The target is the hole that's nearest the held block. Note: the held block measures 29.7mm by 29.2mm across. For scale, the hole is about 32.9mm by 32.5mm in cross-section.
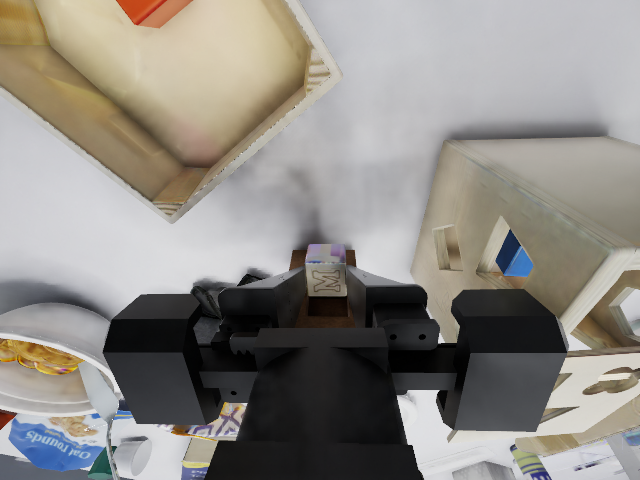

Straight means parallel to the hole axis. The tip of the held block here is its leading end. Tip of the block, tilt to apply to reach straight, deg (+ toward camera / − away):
-8.5°
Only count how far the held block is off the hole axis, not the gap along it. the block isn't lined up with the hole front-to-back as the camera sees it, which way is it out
back, away from the camera
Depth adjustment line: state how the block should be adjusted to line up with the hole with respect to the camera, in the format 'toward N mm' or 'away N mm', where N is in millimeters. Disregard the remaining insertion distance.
toward 10.2 mm
